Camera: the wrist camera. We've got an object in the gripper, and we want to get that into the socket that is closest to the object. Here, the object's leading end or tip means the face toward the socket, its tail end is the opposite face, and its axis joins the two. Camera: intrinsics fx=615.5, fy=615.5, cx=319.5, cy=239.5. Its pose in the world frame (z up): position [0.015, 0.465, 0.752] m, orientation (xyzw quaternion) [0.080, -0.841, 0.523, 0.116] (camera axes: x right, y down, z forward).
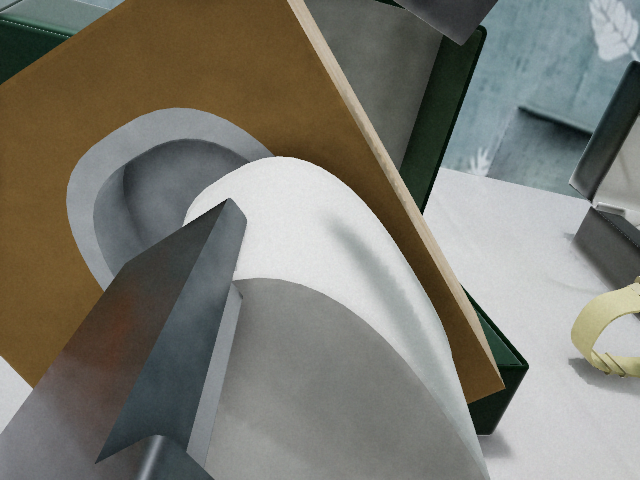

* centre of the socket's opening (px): (239, 295)
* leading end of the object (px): (325, 311)
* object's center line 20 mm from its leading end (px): (326, 374)
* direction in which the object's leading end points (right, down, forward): [0.00, -0.45, 0.89]
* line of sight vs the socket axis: 32°
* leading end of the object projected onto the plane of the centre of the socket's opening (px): (325, 278)
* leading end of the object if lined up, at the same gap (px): (231, 328)
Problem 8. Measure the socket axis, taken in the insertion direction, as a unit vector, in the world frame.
[0.00, -1.00, 0.00]
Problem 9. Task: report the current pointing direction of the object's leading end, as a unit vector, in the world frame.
[0.02, -1.00, 0.00]
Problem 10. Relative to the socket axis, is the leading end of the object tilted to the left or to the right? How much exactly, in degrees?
1° left
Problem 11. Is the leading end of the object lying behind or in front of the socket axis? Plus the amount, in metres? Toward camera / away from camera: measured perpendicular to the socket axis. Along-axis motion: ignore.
0.0071 m in front
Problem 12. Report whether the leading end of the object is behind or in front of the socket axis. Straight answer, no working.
in front
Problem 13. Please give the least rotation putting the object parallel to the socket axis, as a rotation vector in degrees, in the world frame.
[0, 0, -1]
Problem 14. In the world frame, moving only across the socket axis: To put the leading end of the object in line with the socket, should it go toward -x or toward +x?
+x
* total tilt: 1°
